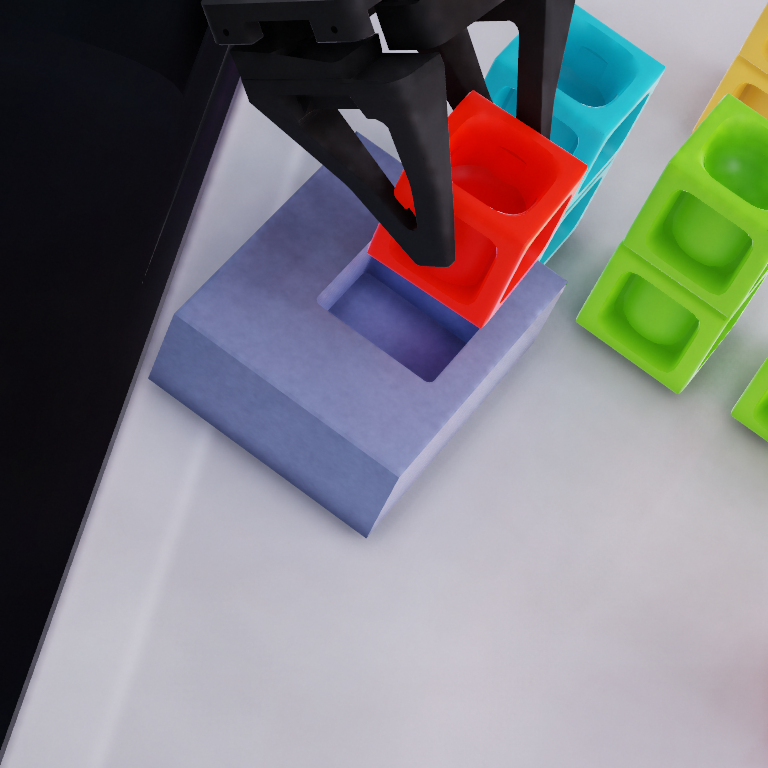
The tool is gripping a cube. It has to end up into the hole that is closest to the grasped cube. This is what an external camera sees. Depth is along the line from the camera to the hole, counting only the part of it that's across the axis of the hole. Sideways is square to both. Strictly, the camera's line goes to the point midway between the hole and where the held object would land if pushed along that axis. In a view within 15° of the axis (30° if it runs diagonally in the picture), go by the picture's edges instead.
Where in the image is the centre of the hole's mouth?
(409, 301)
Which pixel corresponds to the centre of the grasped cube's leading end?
(455, 252)
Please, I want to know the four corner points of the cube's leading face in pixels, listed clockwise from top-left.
(431, 175), (545, 250), (480, 332), (363, 254)
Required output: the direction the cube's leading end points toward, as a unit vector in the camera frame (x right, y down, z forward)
[-0.28, 0.57, 0.77]
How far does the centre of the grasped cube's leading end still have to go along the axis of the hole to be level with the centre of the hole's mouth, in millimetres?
24.2 mm
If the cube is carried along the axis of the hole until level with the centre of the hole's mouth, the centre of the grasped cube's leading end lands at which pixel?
(432, 298)
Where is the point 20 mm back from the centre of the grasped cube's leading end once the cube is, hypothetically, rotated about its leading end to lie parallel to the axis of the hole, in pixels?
(475, 213)
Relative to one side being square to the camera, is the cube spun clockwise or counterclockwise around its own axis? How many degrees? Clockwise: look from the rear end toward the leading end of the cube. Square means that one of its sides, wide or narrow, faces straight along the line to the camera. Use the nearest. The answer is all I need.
10.2° clockwise
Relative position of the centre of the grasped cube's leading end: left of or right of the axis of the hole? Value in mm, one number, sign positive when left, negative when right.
-6.2
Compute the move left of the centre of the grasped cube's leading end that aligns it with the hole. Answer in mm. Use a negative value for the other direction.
+6.2
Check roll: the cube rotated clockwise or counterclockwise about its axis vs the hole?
counterclockwise
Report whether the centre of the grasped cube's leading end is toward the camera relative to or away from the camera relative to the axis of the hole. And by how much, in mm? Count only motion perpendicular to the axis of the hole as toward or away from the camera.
6.0 mm away
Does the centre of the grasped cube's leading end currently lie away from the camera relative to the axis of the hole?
yes
